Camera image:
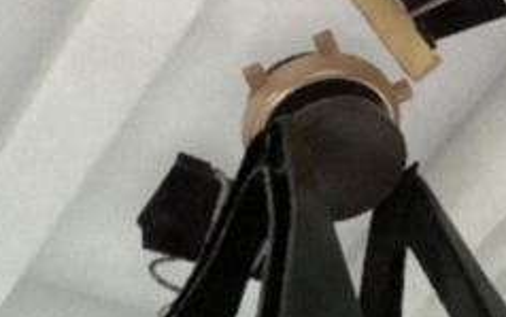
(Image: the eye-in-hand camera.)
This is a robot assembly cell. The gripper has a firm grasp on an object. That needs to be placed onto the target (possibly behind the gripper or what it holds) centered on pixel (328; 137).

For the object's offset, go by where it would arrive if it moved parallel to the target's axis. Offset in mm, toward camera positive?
-2 mm
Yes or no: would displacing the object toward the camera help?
Yes
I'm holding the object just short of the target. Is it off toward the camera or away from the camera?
It's off away from the camera.
